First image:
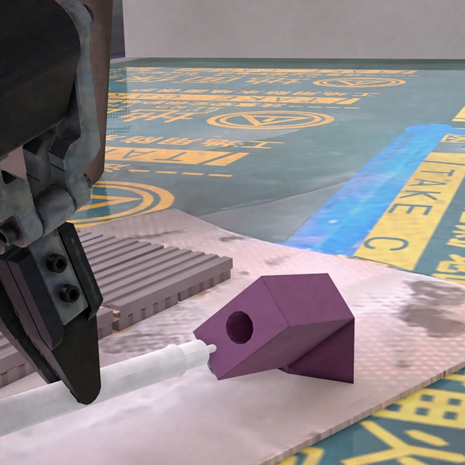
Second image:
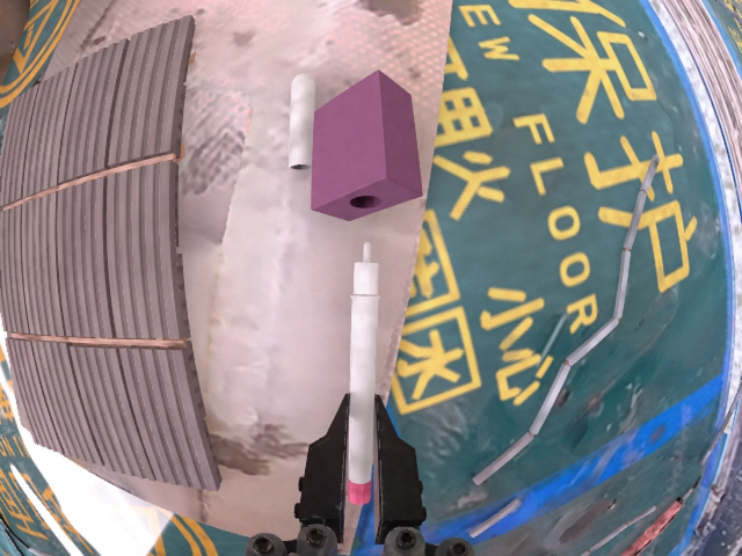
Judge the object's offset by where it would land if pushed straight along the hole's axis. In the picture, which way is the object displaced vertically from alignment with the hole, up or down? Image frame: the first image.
Down
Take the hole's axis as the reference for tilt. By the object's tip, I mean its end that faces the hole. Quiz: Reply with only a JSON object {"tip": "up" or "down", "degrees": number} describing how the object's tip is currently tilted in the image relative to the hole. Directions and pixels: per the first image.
{"tip": "up", "degrees": 7}
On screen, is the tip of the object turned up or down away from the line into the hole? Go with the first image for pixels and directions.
up
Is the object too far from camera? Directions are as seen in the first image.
Yes
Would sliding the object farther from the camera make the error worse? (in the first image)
Yes
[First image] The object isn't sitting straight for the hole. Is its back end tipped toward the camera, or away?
Away
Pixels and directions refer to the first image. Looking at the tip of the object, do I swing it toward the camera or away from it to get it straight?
Away
